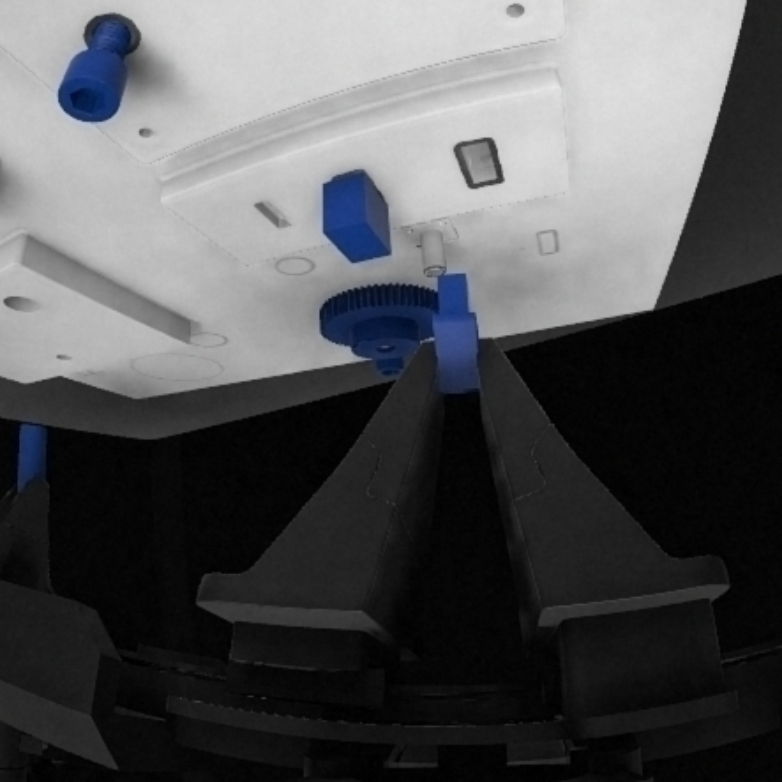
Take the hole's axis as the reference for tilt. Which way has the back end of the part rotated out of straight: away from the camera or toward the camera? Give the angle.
Away from the camera, 7°
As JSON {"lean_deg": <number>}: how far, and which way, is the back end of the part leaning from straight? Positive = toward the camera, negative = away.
{"lean_deg": -7}
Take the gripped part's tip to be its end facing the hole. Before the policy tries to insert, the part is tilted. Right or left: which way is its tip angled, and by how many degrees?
Right, 4 degrees
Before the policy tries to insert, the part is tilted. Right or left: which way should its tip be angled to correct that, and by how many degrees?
Left, 4 degrees
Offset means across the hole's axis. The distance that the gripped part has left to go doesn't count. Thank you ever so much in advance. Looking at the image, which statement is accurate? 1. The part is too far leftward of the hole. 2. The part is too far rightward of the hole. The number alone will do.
1
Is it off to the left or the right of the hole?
left
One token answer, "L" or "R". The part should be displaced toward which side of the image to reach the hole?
R
